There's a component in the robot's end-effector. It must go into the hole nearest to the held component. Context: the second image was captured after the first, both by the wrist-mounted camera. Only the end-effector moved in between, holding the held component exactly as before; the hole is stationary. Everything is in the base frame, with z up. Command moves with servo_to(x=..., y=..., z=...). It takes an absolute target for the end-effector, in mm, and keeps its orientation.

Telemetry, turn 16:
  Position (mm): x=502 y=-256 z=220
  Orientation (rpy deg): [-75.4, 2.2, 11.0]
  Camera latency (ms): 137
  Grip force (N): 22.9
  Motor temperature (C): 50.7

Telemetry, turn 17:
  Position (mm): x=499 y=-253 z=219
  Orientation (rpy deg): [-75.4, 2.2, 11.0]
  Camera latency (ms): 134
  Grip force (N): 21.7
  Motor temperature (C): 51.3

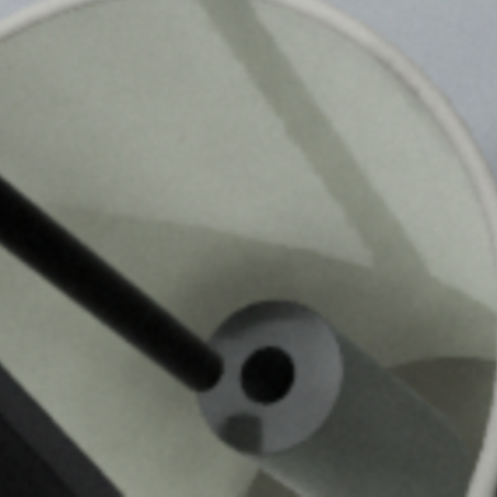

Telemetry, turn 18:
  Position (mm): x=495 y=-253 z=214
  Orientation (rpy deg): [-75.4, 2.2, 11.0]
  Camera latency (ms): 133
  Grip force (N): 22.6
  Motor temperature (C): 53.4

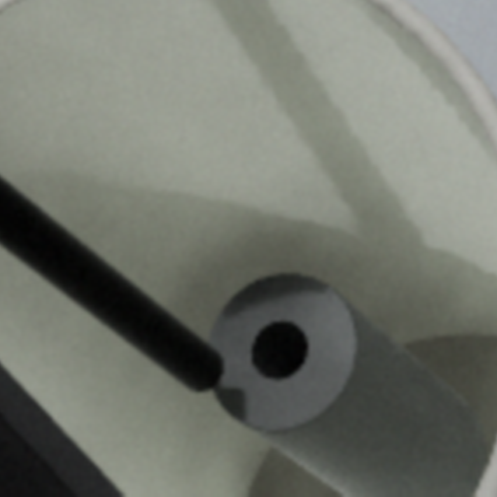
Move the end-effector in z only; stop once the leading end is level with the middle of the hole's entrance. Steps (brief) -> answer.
Now at x=495 y=-253 z=214
Move by x=0 y=0 z=-6
x: 495 + 0 = 495
y: -253 + 0 = -253
z: 214 - 6 = 208
=> servo_to(x=495, y=-253, z=208)
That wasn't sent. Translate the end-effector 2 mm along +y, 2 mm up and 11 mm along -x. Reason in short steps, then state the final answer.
Now at x=495 y=-253 z=214
Move by x=-11 y=2 z=2
x: 495 - 11 = 484
y: -253 + 2 = -251
z: 214 + 2 = 216
=> servo_to(x=484, y=-251, z=216)
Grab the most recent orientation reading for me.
[-75.4, 2.2, 11.0]
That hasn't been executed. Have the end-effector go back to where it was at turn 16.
servo_to(x=502, y=-256, z=220)
